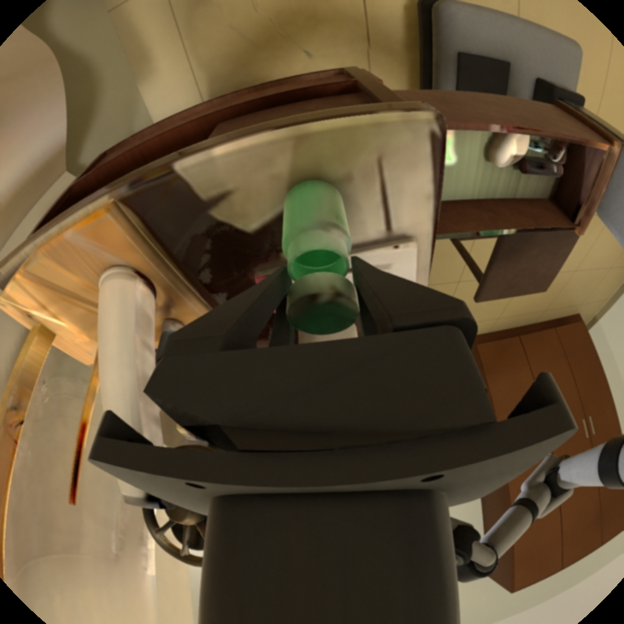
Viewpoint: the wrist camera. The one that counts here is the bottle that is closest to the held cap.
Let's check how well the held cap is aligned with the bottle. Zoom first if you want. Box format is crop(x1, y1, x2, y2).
crop(270, 220, 380, 330)
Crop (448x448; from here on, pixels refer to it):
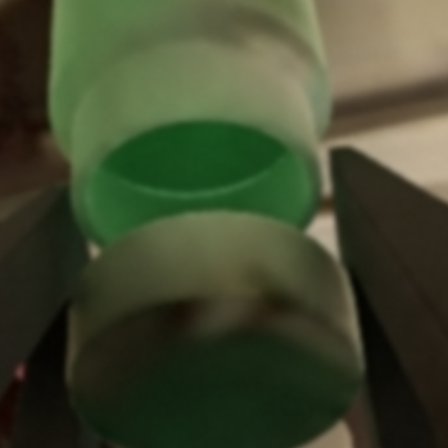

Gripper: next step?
Tilt the held cap's tail end 3 degrees away from the camera, pivoting on its leading end. Shift the held cap 0.5 mm left and 12.5 mm toward the camera. Then push it straight on.

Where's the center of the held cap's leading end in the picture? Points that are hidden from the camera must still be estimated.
(211, 307)

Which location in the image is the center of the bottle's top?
(198, 203)

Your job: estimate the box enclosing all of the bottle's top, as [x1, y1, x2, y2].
[71, 111, 325, 282]

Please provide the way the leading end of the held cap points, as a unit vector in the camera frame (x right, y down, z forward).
[-0.02, -0.80, 0.60]

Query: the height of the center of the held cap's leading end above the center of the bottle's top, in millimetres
3.4 mm

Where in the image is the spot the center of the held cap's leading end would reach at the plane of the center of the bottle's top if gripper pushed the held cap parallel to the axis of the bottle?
(209, 281)

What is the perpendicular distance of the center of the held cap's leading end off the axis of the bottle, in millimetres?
12.5 mm
